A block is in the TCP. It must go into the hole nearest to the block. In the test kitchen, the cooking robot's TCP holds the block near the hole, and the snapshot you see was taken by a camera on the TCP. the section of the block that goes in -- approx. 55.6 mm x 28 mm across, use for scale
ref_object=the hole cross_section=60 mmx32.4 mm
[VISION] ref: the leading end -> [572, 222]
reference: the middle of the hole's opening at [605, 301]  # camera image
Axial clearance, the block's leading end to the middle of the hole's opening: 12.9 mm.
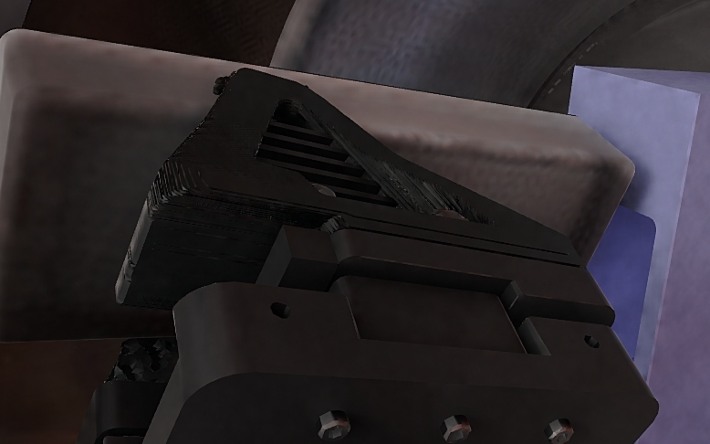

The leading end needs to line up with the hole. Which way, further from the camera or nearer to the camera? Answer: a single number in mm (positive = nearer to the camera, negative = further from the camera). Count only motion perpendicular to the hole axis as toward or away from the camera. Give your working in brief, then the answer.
Leading end at [572, 222], hole at [605, 301]
Gap along the axis ≈ 12.9 mm
Pushed straight in, it lands at [606, 220]
Its miss has a component of 8.4 px nearer to the camera
Scale that way ≈ 2.09 px/mm
Offset = 8.4 / 2.09 = 4.0 mm
Final answer: -4.0
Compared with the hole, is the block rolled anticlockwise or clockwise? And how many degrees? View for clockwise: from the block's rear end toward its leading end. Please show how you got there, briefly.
Across its leading end, its midline runs from [536, 295] to [611, 142]
Matched to the hole, that would run from [551, 308] to [593, 132]
So it's rolled about 17° clockwise
Final answer: 17° clockwise
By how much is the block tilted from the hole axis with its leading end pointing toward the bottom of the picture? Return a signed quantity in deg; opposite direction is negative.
4
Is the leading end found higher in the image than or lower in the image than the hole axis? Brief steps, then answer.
Leading end at [572, 222], hole at [605, 301]
Gap along the axis ≈ 12.9 mm
Pushed straight in, it lands at [606, 220]
Its miss has a component of 80.1 px toward the top of the picture
Scale that way ≈ 3.34 px/mm
Offset = 80.1 / 3.34 = 24.0 mm
Final answer: Higher
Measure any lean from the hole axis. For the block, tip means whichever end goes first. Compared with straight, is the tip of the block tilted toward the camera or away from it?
The tip is tilted 7° away from the camera.
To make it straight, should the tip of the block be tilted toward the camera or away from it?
The tip should be tilted 7° toward the camera.
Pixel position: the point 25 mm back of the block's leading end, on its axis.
[505, 218]
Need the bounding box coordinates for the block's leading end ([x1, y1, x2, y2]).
[513, 119, 641, 324]
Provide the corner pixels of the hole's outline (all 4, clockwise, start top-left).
[587, 191], [657, 221], [624, 415], [561, 368]
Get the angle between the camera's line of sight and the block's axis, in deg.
47
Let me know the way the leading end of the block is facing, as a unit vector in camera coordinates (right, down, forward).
[0.81, 0.03, 0.59]
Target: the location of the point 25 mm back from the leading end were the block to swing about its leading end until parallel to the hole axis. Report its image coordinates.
[499, 226]
